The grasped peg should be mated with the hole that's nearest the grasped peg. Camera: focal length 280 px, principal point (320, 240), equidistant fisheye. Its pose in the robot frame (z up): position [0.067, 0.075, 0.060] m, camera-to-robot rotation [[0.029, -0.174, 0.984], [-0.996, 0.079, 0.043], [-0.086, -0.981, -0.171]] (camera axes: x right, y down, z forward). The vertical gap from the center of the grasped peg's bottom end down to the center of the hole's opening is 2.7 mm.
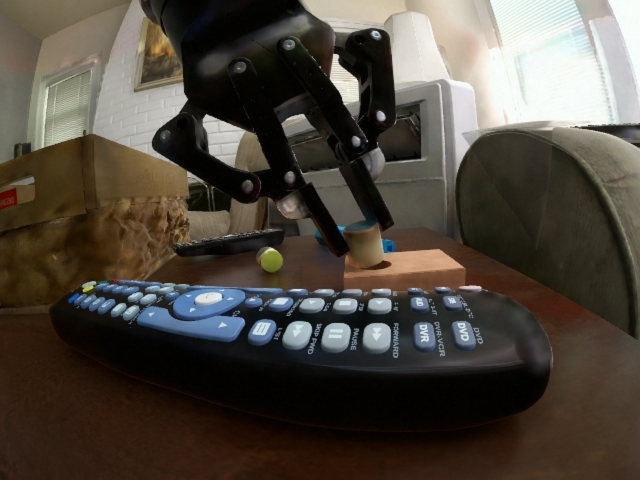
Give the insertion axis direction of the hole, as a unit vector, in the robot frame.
[0.00, 0.00, -1.00]
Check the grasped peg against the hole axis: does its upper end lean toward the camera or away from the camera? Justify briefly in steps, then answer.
If it were straight, the grasped peg would be seen about 75° from end-on
It's seen about 67° from end-on
Its upper end leans 75 - 67 = 8° toward the camera, so its bottom points away from the camera
=> Toward
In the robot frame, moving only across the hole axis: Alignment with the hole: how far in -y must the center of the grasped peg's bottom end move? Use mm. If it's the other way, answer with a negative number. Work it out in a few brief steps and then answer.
Move right ≈ 3.1 mm, along [-0.13, -0.99, 0.00]
Move away from the camera ≈ 1.0 mm, along [0.99, -0.13, 0.00]
y: 3.1 × -0.99 + 1.0 × -0.13 = -3.2 mm
=> +3.2
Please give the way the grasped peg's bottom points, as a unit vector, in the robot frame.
[0.14, -0.16, -0.98]
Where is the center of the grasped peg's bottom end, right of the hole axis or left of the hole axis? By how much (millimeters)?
Left, 3.1 mm
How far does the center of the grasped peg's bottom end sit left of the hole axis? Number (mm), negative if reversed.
+3.1
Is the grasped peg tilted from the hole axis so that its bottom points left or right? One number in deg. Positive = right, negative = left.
+8
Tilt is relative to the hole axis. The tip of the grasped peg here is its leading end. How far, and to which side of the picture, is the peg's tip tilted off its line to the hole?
8° to the right
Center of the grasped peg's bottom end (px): (367, 260)
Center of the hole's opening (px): (373, 264)
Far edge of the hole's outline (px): (373, 260)
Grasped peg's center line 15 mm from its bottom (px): (361, 233)
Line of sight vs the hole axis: 74 degrees
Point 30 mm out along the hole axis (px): (370, 206)
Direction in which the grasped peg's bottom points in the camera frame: [0.25, 0.92, 0.29]
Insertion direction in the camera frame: [0.09, 0.98, 0.17]
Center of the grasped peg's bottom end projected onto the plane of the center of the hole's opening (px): (367, 265)
